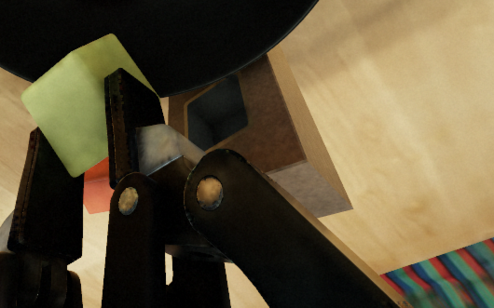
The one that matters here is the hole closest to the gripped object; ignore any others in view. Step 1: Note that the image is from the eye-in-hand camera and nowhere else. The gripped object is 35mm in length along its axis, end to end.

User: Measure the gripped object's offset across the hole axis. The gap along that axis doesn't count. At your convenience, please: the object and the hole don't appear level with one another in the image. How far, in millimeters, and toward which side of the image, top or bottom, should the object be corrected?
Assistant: Toward the top, 31.5 mm
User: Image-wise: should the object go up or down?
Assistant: Up
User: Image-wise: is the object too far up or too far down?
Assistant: Too far down
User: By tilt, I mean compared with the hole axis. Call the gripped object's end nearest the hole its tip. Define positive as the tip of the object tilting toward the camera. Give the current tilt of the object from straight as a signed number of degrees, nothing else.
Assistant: 25
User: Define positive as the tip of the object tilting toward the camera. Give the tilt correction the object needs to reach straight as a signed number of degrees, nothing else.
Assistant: -25
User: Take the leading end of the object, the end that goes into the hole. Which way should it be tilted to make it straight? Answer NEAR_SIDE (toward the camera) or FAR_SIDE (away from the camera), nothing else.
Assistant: FAR_SIDE
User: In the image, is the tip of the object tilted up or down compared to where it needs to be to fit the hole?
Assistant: down
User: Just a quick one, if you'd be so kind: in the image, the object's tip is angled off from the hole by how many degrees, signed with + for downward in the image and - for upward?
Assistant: +13°
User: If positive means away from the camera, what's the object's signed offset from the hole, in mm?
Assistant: -8.8 mm
